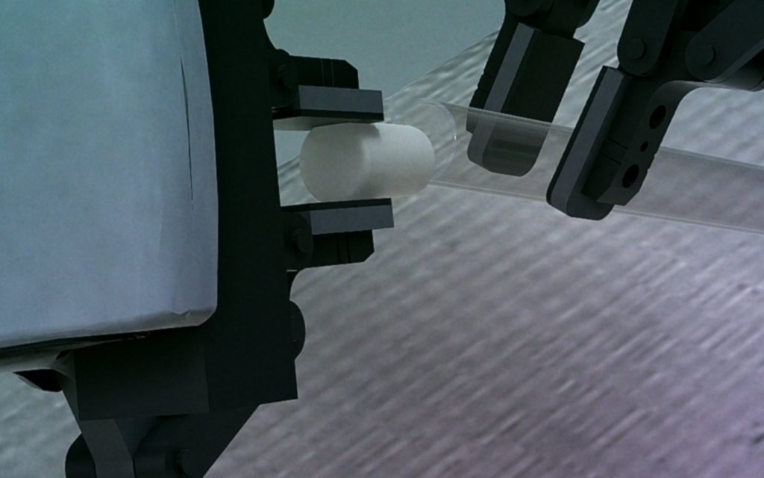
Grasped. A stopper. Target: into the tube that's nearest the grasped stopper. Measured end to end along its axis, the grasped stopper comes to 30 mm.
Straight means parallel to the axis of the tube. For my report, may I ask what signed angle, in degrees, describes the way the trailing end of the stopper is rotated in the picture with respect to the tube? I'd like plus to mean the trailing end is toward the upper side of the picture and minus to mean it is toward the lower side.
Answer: -6°
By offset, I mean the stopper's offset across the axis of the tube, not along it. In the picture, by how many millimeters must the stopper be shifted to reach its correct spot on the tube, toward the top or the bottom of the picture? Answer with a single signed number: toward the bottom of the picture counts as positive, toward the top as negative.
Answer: -5.0 mm
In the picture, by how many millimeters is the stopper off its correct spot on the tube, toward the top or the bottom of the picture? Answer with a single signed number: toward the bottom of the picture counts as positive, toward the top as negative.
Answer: +5.0 mm
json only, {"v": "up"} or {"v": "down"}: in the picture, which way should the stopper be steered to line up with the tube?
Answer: {"v": "up"}
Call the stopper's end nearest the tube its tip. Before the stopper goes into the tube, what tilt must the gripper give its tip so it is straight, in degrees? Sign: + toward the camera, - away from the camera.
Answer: +2°
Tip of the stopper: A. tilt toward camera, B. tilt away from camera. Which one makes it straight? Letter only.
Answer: A
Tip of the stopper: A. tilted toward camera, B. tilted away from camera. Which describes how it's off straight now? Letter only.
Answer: B
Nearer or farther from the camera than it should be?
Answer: nearer
